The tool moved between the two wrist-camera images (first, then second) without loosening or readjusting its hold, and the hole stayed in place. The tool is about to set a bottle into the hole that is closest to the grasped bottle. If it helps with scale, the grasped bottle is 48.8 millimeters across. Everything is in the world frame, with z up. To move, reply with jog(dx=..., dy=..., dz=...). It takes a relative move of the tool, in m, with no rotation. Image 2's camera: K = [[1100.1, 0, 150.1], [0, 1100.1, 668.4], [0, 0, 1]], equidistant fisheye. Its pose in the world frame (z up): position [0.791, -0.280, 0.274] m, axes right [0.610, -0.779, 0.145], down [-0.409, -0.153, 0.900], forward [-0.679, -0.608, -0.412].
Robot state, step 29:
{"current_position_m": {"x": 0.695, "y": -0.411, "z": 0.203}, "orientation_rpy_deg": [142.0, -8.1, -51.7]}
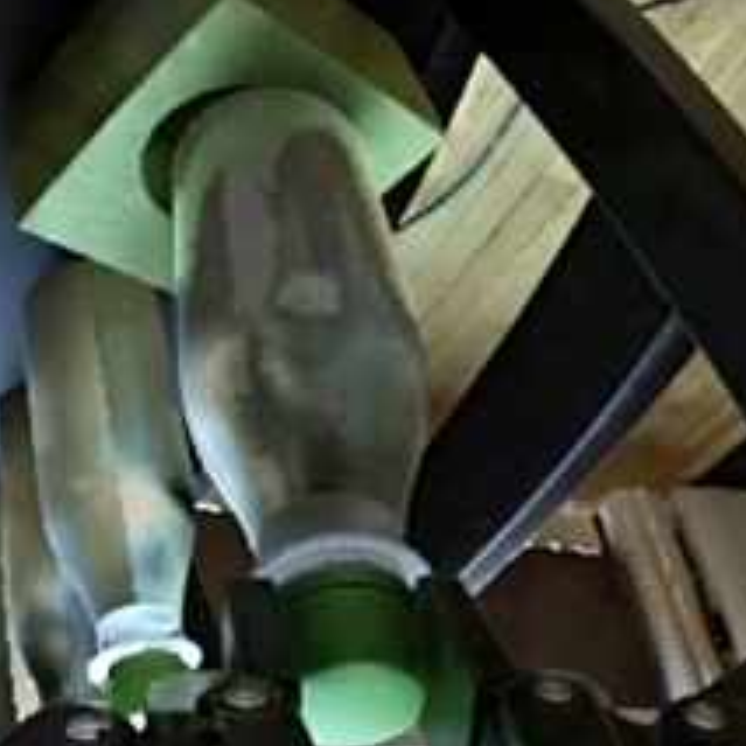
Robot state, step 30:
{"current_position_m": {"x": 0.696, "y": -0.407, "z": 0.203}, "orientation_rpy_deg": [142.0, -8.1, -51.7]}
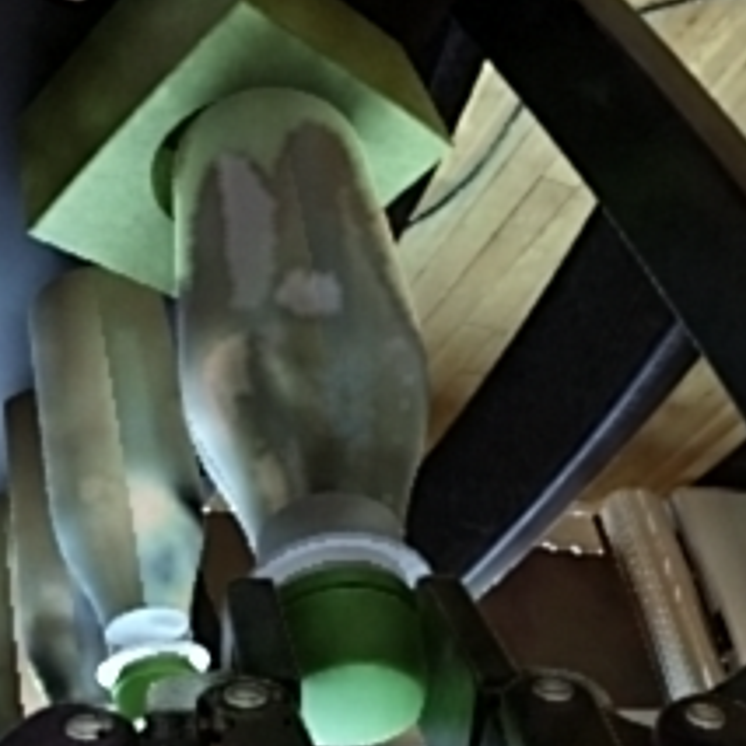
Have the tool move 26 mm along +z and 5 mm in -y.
jog(dx=0.000, dy=-0.005, dz=0.026)

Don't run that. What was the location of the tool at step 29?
{"x": 0.695, "y": -0.411, "z": 0.203}
